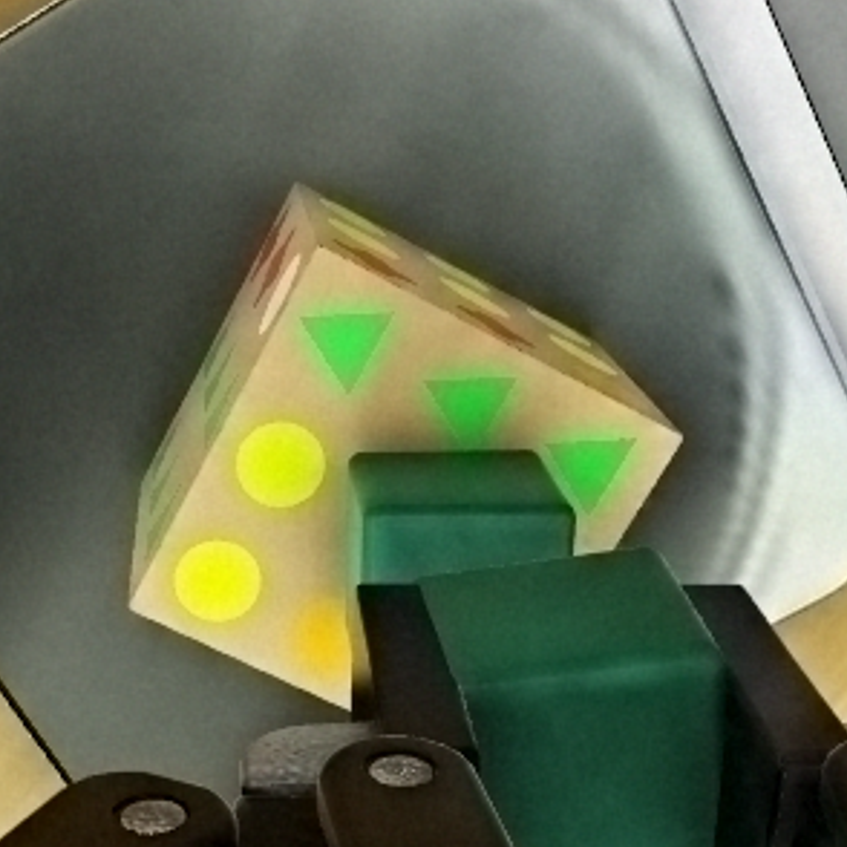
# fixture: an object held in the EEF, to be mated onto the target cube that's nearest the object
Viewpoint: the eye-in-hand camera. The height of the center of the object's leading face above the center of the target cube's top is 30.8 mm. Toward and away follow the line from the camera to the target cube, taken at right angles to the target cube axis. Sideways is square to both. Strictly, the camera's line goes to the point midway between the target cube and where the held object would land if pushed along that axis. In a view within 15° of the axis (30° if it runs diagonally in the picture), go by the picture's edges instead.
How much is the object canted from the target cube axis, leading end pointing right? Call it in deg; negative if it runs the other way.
1
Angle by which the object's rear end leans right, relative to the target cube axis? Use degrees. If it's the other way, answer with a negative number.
-1
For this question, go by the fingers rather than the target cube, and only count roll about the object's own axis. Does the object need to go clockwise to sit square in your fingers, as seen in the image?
Yes
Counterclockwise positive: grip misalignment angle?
+8°
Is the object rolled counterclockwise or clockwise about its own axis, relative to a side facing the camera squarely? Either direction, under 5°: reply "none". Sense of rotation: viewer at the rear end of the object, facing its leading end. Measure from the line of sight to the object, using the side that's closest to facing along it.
clockwise
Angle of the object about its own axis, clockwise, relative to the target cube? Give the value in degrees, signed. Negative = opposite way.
-8
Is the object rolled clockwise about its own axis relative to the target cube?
no
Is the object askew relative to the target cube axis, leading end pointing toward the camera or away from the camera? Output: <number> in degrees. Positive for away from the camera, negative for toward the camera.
-2
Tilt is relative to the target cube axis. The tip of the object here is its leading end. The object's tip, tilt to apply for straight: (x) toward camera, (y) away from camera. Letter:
y
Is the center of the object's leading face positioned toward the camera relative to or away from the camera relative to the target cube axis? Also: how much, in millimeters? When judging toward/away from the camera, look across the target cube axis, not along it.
toward, 4 mm
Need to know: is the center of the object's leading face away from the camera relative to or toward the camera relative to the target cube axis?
toward
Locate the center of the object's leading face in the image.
[538, 669]
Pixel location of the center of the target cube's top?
[467, 610]
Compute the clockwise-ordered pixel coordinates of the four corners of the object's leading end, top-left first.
[403, 572], [658, 538], [667, 760], [426, 791]
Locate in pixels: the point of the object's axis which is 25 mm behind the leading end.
[586, 793]
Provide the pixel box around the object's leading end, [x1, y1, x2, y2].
[403, 538, 667, 791]
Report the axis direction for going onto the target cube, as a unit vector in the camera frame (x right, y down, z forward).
[-0.04, -0.40, 0.92]
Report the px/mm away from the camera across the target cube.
7.6
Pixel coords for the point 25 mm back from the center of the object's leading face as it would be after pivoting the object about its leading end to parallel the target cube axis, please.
[590, 783]
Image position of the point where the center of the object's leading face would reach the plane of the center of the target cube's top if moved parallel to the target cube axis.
[491, 563]
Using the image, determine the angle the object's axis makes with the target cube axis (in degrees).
2°
